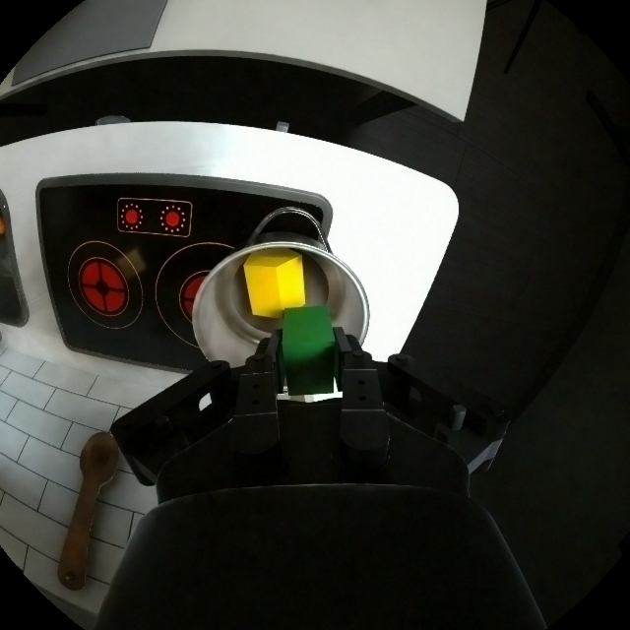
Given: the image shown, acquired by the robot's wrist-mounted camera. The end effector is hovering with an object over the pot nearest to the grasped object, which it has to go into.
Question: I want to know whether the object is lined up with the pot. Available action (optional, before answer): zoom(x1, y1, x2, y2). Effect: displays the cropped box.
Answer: zoom(140, 120, 510, 490)
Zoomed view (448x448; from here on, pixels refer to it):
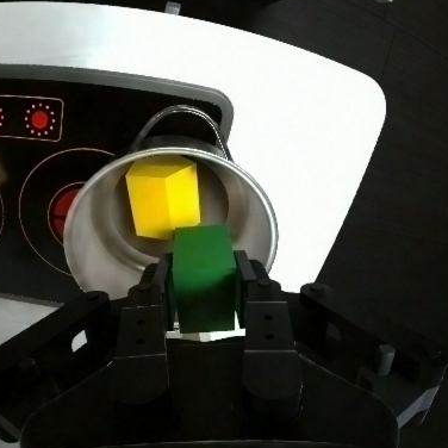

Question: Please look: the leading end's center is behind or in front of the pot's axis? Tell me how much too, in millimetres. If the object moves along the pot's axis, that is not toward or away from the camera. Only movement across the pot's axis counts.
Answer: In front, 1.2 mm

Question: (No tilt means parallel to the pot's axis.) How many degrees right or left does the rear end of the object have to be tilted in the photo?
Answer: 4° right.

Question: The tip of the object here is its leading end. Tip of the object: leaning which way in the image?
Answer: Right

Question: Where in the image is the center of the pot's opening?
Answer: (171, 254)

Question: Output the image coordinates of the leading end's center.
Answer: (203, 256)

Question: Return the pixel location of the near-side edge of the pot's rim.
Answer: (158, 153)

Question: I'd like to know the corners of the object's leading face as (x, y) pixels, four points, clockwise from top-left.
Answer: (175, 227), (227, 224), (227, 283), (181, 285)

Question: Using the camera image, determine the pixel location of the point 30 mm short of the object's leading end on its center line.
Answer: (205, 293)

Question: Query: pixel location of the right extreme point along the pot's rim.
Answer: (273, 243)

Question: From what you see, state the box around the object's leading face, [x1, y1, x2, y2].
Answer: [175, 224, 227, 285]

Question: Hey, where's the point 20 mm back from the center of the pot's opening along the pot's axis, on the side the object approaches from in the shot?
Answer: (172, 277)

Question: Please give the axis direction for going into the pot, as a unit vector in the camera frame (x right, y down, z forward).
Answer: [-0.13, -0.54, 0.84]

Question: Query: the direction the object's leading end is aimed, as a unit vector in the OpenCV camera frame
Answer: [-0.06, -0.50, 0.86]

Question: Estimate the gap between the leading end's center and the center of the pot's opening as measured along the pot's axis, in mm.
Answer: 7.2 mm

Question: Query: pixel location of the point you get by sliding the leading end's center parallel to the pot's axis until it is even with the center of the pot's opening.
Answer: (201, 249)

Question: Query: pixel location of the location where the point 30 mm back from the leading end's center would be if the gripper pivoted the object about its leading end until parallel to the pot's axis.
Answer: (209, 295)
